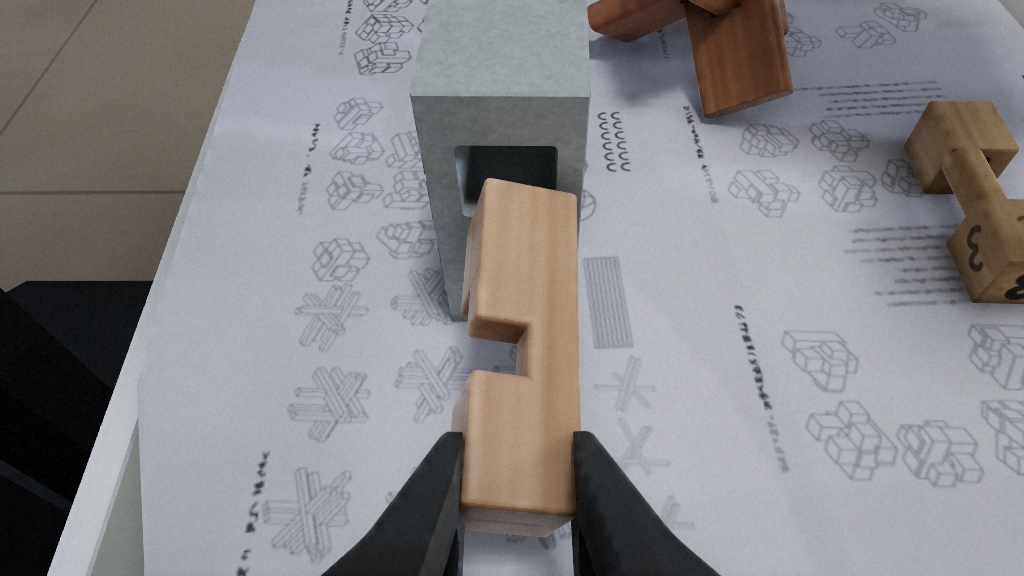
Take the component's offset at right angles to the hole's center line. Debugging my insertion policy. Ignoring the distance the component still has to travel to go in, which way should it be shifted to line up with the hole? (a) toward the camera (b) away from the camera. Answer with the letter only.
a

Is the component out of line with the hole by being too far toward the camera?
No

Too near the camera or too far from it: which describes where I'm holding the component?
Too far from it.

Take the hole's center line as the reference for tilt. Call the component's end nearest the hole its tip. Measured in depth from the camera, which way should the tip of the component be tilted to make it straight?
Away from the camera

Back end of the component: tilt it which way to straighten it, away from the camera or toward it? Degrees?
Toward the camera, 5°

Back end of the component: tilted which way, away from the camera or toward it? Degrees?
Away from the camera, 5°

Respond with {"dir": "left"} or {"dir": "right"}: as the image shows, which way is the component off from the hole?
{"dir": "right"}

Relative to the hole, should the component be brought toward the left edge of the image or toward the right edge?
It should be brought toward the left edge.

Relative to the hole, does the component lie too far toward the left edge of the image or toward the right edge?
It lies too far toward the right edge.

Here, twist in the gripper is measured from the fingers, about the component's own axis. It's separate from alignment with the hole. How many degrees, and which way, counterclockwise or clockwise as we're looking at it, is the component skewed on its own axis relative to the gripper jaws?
14 degrees clockwise

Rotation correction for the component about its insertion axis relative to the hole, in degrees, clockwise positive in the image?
-16
